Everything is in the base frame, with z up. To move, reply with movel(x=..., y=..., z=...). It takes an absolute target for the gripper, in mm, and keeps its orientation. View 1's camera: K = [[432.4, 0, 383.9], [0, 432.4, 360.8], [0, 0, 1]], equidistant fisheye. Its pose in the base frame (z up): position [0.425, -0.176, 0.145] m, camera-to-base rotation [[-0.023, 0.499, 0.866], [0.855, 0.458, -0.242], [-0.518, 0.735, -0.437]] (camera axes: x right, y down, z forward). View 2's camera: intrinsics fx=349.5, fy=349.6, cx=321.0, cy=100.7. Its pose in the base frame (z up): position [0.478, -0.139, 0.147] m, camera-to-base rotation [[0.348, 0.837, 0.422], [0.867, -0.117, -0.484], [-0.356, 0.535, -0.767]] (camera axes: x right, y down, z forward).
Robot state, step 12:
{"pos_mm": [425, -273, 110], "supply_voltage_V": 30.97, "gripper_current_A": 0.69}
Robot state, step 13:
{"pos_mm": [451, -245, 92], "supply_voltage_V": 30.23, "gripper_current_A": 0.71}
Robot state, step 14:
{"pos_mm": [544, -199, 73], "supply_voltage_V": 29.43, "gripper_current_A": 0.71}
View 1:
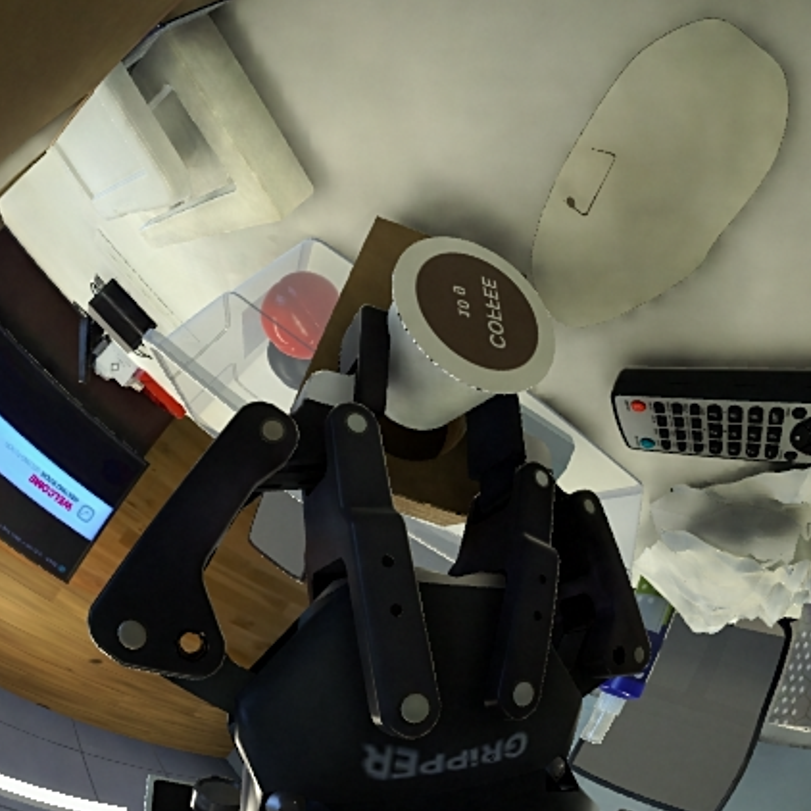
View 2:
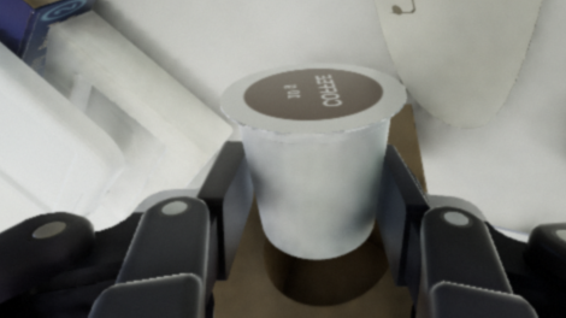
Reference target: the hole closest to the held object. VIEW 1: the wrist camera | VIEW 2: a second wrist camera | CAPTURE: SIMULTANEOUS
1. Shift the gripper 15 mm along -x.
movel(x=529, y=-199, z=73)
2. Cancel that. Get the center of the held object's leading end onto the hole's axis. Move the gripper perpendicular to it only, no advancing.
movel(x=545, y=-195, z=77)
